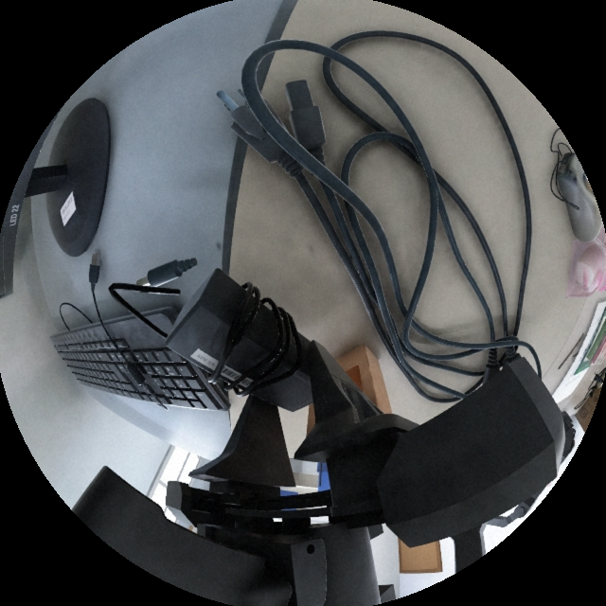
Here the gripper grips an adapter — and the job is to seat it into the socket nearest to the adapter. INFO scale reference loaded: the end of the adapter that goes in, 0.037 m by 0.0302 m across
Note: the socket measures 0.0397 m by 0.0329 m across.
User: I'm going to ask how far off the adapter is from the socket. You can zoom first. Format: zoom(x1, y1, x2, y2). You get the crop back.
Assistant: zoom(110, 210, 400, 500)
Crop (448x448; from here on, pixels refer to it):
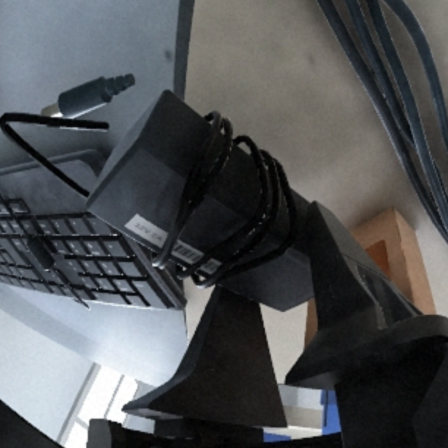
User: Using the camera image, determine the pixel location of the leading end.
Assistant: [311, 269]
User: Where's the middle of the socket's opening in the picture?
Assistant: [352, 280]
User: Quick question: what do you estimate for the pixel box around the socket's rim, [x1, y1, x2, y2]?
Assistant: [318, 237, 393, 322]
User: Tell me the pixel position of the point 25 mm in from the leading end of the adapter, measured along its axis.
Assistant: [271, 246]
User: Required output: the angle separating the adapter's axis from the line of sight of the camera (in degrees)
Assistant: 46
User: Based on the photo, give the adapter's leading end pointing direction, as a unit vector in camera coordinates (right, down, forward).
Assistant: [0.65, 0.58, 0.49]
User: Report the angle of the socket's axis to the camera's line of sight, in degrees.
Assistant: 51
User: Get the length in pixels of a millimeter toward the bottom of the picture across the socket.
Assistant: 2.1
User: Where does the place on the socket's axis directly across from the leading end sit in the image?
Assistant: [322, 254]
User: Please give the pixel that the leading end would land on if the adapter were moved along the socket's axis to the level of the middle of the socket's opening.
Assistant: [343, 294]
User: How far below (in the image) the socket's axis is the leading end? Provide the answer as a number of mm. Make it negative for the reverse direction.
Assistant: 8
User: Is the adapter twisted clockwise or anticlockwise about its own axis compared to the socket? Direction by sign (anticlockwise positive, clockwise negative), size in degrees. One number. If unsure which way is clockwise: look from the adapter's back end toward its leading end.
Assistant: 2
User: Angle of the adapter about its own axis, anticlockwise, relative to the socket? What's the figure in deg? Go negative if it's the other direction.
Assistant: 2
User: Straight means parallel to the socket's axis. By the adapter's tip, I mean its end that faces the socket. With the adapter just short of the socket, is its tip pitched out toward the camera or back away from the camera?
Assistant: Back away from the camera
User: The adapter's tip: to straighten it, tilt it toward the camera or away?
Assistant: Toward, by 12°.
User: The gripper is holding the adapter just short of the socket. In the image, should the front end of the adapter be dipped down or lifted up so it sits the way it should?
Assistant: down
